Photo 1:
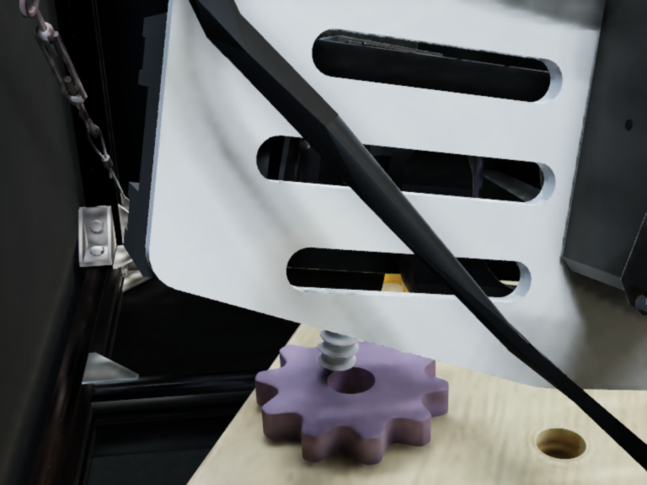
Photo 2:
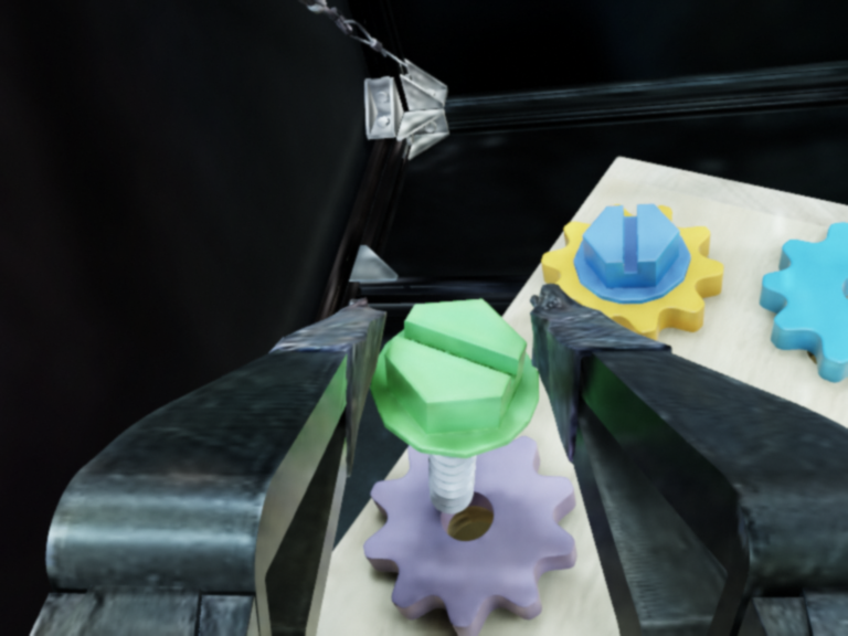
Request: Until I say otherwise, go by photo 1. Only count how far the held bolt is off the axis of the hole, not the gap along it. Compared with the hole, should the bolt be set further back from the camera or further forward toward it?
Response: Further forward

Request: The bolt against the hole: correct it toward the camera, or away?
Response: toward the camera

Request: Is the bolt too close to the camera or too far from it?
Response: Too far

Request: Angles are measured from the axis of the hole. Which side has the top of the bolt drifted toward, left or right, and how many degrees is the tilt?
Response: Right, 12°

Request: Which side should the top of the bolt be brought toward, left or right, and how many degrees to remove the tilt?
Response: Left, 12°

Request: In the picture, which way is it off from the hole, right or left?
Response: left

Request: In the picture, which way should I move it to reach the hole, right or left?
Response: right

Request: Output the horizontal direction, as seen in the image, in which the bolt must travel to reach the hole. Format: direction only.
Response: right
